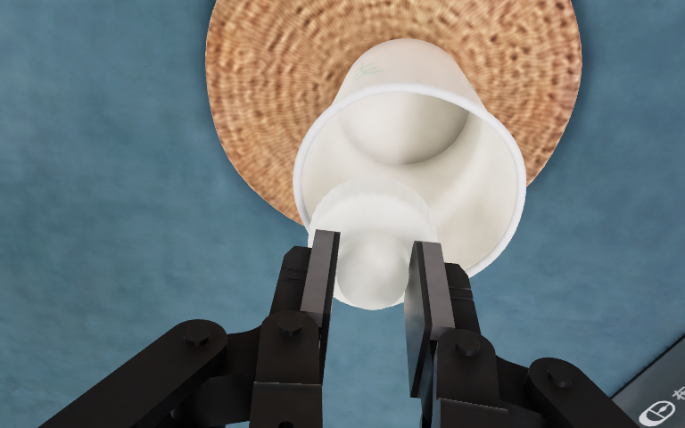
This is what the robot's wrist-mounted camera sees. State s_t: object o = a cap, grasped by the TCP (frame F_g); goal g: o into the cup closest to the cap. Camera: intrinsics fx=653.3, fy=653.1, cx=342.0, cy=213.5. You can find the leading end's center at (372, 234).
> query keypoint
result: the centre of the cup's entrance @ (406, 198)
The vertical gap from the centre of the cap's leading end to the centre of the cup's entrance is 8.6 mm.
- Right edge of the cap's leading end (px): (435, 233)
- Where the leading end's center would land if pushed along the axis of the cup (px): (372, 220)
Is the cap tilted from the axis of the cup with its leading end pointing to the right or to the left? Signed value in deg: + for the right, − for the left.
-1
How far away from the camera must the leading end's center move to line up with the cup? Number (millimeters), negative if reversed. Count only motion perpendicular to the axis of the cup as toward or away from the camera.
-7.9
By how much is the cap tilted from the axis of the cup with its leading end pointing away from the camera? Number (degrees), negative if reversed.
7
